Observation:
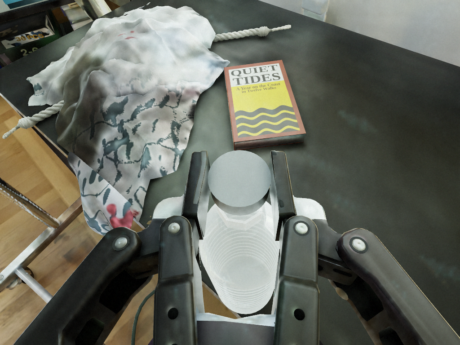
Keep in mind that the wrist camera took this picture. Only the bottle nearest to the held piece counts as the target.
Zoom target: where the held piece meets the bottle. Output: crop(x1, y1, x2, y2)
crop(190, 140, 290, 240)
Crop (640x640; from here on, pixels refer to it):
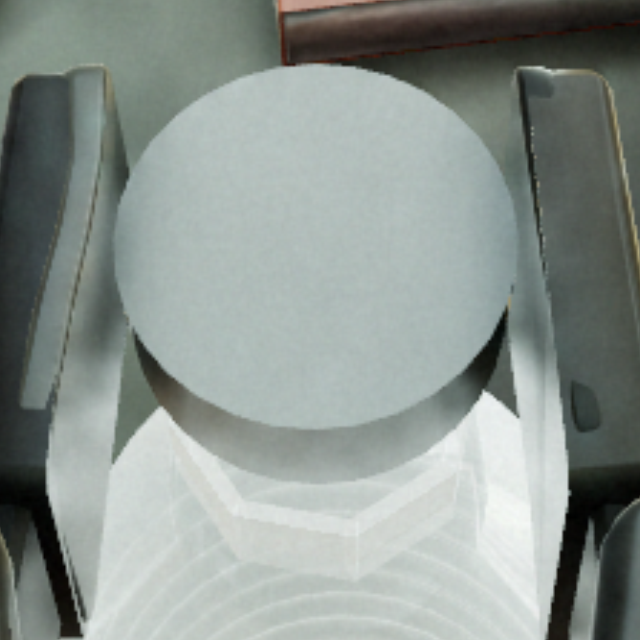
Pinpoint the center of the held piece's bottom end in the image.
(317, 304)
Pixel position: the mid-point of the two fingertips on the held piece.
(318, 147)
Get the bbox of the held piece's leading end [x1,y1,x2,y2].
[131, 140, 505, 484]
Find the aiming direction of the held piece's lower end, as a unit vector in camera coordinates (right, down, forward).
[0.05, 0.46, 0.89]
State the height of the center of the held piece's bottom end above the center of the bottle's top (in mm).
4.4
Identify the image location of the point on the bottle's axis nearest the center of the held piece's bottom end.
(320, 367)
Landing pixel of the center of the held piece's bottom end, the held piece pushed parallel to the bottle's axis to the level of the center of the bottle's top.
(319, 332)
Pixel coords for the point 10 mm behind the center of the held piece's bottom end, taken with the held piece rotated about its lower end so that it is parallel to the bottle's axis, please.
(314, 235)
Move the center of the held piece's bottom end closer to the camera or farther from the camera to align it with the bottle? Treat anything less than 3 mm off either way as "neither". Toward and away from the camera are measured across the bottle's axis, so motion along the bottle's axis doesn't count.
Closer
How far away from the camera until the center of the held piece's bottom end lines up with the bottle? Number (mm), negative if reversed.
-5.6
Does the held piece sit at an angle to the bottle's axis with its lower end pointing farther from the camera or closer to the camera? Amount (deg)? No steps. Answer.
7° farther
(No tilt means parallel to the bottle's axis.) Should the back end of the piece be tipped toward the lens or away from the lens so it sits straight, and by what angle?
Away from the lens, 7°
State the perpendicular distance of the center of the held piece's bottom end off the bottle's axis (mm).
5.6
